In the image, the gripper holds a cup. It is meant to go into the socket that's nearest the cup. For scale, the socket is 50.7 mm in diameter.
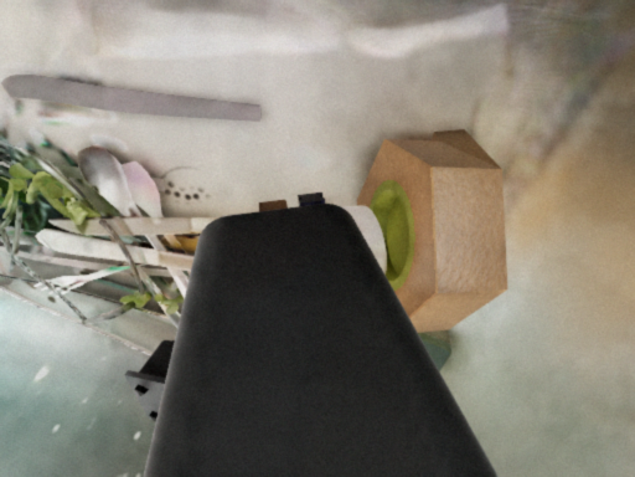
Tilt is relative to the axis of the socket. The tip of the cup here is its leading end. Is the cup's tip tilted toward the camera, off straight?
Yes.

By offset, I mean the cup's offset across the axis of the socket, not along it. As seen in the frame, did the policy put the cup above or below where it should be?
Below

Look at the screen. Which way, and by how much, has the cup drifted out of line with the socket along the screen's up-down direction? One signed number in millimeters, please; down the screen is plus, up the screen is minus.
+4.5 mm

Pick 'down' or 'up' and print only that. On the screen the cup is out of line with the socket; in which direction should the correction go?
up

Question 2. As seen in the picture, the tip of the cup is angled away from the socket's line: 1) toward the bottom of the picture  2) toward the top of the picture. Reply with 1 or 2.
2
